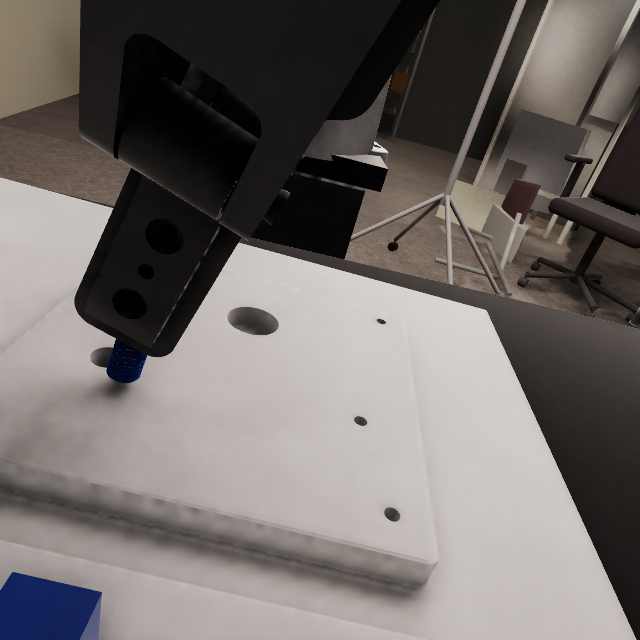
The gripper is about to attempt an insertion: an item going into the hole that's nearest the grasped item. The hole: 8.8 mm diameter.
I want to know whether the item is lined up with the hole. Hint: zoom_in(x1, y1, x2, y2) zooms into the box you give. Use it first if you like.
zoom_in(50, 320, 200, 470)
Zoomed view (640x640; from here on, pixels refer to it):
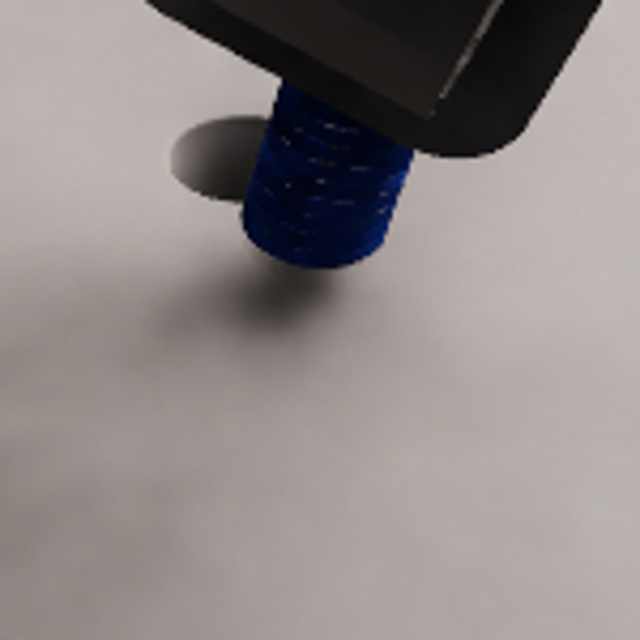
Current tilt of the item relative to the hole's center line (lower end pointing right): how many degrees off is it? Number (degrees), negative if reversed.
-9
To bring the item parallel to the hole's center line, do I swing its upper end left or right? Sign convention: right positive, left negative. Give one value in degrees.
-9
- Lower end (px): (312, 226)
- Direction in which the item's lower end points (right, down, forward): [-0.42, 0.78, 0.47]
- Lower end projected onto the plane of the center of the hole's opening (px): (309, 271)
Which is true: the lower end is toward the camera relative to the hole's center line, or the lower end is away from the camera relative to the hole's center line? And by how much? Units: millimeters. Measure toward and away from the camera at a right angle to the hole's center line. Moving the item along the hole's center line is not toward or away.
Toward, 11.0 mm
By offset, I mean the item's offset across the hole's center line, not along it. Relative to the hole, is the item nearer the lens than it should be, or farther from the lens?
Nearer
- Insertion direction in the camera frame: [-0.25, 0.84, 0.48]
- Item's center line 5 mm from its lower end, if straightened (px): (318, 157)
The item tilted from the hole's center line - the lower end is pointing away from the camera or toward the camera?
Away
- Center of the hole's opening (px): (247, 157)
